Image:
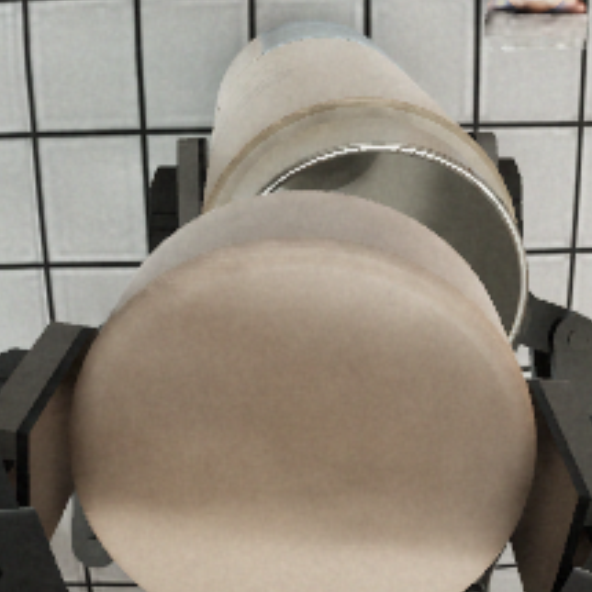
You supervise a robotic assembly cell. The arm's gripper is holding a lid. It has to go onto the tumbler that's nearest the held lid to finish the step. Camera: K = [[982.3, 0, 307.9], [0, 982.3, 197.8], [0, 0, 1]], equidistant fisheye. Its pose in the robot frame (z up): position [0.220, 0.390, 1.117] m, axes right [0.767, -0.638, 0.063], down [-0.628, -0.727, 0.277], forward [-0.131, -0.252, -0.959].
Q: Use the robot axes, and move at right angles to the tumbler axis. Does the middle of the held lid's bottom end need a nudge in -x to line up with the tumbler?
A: no

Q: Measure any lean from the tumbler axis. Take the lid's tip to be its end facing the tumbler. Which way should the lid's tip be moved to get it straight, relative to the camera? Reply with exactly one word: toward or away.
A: toward

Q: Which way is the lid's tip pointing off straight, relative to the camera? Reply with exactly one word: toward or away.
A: away

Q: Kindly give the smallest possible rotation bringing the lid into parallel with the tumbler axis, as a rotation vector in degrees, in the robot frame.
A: [4, 3, 0]

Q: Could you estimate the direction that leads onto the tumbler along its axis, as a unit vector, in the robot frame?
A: [0.00, 0.00, -1.00]

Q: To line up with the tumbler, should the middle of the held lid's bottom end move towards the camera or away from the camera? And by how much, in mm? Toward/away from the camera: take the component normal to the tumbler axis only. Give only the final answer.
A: 3.1 mm towards

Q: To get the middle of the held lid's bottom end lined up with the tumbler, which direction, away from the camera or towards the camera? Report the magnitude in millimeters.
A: 3.1 mm towards

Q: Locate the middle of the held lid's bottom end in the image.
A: [305, 387]

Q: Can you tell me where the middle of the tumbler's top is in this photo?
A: [374, 298]

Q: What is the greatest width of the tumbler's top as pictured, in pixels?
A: 320

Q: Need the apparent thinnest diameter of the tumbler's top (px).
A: 293

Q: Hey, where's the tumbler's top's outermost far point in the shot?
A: [402, 435]

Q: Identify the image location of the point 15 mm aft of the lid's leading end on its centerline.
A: [302, 433]

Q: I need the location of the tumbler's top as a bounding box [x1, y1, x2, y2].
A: [211, 139, 530, 439]

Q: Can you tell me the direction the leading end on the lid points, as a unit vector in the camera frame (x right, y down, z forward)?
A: [0.03, -0.25, 0.97]

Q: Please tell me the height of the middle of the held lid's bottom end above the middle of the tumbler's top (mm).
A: 21.2

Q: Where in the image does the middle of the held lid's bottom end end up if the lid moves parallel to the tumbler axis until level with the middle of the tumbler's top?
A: [298, 332]

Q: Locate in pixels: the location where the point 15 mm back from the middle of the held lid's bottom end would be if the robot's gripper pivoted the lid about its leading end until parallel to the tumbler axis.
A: [311, 435]

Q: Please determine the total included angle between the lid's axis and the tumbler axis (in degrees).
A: 5.3
